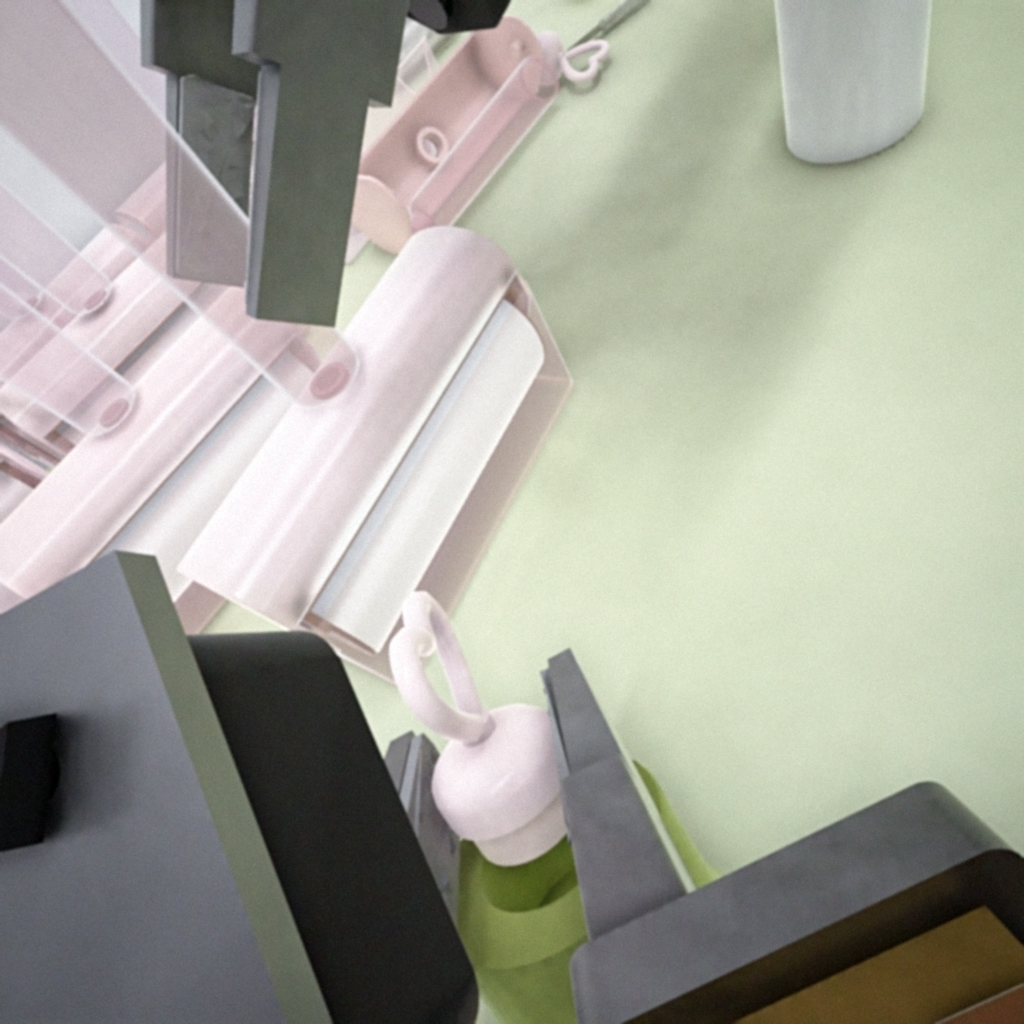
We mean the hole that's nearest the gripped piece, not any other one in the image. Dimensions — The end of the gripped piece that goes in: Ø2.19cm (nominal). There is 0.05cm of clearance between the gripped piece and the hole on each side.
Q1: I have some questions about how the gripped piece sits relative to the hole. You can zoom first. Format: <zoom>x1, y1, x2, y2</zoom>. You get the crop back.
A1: <zoom>250, 484, 790, 1024</zoom>
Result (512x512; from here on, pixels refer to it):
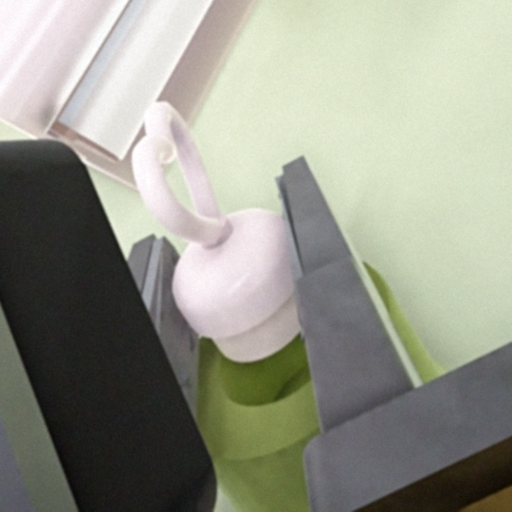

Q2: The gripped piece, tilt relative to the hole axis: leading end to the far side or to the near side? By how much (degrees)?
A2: 3 degrees to the far side

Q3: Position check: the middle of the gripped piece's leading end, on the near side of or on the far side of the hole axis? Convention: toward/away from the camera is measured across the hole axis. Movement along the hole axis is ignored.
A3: far side

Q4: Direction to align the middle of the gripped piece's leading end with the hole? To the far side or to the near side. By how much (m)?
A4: 0.0045 m to the near side

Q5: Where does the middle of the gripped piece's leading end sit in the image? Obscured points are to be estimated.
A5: (265, 313)

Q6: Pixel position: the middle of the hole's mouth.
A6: (280, 341)

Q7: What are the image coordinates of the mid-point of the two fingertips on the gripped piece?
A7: (238, 237)

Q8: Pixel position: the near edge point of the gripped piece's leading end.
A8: (286, 345)

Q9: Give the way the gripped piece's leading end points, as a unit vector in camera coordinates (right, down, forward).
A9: [0.48, 0.85, 0.22]

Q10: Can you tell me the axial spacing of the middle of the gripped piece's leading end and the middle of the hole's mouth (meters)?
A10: 0.0026

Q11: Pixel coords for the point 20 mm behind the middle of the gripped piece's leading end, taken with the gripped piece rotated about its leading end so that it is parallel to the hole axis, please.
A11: (205, 219)

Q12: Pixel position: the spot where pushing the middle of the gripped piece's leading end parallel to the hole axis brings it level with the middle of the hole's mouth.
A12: (273, 325)
